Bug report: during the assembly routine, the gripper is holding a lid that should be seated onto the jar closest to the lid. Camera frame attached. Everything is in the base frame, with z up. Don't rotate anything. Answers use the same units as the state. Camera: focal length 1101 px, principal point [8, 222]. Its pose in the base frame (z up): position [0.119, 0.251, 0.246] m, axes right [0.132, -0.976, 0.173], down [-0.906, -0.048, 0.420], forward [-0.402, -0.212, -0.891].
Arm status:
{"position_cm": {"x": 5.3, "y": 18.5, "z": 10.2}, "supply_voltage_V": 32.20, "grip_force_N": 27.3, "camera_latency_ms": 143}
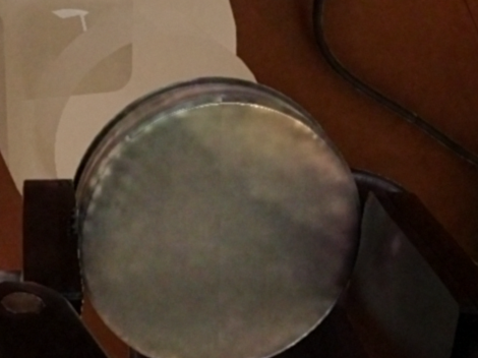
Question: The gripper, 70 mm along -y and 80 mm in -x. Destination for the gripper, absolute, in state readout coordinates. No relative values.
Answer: {"x": -2.7, "y": 11.5, "z": 10.2}

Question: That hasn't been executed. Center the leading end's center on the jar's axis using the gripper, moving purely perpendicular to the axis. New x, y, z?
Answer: {"x": 5.7, "y": 18.7, "z": 10.2}

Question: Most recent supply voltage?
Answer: 32.20 V
